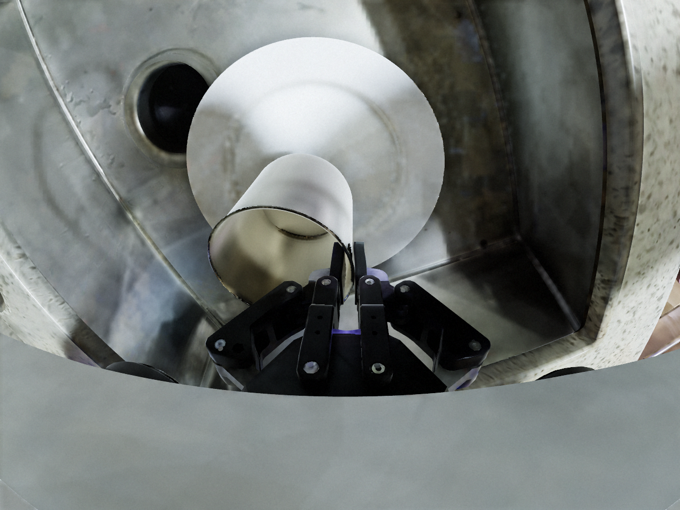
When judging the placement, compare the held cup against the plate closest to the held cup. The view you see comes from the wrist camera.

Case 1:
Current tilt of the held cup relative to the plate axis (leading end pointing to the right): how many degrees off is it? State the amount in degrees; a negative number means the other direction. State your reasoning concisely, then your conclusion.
Leading end at x=303, y=197
50 mm back along its center line: x=294, y=237
If it were straight, that would be at x=295, y=230
The difference has a component of 0.1 px to the left
At about 1.46 px/mm, that's 0.1 / 1.46 = 0.1 mm
Its tail end leans asin(0.1 / 50) = 0° that way
Final answer: 0
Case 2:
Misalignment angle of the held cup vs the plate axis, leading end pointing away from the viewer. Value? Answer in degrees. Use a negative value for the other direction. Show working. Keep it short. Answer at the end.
If it were straight, the held cup would be seen about 27° from end-on
It's seen about 34° from end-on
Its tail end leans 34 - 27 = 7° away from the viewer, so its leading end points toward the viewer
Final answer: -7
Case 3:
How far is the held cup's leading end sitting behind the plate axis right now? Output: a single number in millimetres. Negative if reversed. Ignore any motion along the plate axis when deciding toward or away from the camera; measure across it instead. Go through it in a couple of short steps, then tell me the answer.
Leading end at x=303, y=197, plate at x=309, y=177
Gap along the axis ≈ 12.6 mm
Pushed straight in, it lands at x=305, y=191
Its miss has a component of 14.7 px away from the viewer
Scale that way ≈ 1.09 px/mm
Offset = 14.7 / 1.09 = 13.5 mm
Final answer: 13.5
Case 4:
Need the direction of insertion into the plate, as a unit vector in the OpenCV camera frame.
[0.01, -0.59, 0.81]
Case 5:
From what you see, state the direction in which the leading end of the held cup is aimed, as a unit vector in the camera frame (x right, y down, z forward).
[0.05, -0.68, 0.73]
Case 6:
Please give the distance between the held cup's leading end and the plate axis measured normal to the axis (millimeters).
13.5 mm
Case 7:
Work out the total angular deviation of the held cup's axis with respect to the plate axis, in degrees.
7°
